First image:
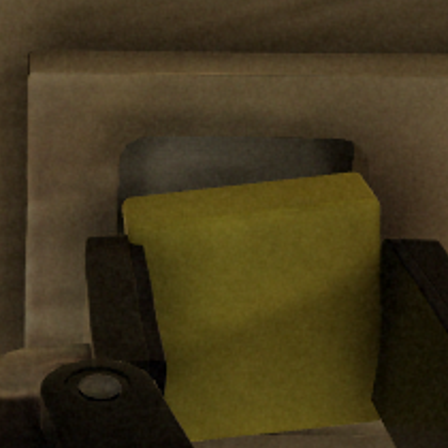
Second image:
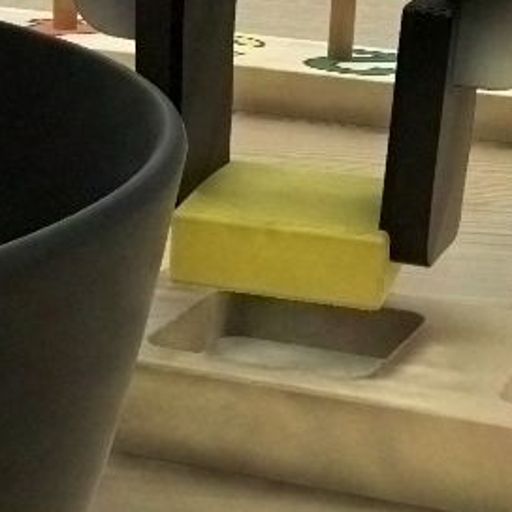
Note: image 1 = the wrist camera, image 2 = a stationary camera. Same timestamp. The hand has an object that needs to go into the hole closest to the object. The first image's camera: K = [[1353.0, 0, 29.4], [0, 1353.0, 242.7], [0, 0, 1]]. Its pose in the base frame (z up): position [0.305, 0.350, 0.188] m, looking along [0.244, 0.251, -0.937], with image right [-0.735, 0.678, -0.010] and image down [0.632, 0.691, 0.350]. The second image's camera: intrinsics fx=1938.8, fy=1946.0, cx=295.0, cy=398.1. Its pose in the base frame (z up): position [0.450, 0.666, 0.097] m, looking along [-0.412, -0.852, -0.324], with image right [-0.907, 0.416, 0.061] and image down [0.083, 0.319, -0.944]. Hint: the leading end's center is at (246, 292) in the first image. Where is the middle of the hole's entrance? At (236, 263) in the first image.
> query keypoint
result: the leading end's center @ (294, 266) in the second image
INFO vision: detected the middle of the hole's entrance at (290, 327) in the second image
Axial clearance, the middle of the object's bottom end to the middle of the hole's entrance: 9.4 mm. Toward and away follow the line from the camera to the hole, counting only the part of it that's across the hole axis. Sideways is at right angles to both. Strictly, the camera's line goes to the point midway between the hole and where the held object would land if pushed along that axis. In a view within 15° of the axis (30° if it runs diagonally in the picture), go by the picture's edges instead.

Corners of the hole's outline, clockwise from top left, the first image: (119, 134), (372, 138), (345, 384), (109, 380)
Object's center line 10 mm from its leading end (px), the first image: (259, 326)
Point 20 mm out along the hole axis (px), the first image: (258, 322)
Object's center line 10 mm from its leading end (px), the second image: (299, 200)
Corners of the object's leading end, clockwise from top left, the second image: (218, 224), (412, 250), (380, 313), (166, 284)
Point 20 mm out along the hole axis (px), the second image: (299, 195)
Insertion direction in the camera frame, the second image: [-0.06, 0.94, 0.32]
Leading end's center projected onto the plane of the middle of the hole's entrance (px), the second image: (290, 328)
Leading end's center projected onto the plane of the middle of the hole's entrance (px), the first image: (237, 266)
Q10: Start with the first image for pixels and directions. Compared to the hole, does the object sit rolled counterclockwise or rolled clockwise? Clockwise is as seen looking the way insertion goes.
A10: Counterclockwise
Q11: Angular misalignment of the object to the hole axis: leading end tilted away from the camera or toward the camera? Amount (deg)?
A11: Toward, 3°
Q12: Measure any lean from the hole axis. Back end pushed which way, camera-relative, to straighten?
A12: Toward the camera.
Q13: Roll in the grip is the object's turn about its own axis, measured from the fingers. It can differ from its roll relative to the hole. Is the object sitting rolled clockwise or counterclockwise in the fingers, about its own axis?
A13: Counterclockwise
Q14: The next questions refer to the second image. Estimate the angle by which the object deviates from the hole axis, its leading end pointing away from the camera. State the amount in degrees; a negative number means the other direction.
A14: 3
